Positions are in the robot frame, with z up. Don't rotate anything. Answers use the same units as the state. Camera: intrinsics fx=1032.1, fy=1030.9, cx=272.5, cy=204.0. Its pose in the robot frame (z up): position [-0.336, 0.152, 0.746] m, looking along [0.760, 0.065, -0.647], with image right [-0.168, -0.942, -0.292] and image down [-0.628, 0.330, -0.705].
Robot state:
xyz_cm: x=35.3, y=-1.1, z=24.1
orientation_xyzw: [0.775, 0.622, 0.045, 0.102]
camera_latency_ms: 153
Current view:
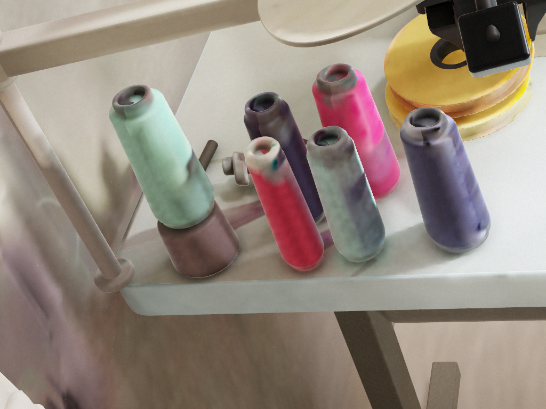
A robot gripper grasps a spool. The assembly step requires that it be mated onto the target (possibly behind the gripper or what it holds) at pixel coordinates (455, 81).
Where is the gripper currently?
x=35.3, y=-1.1, z=24.1
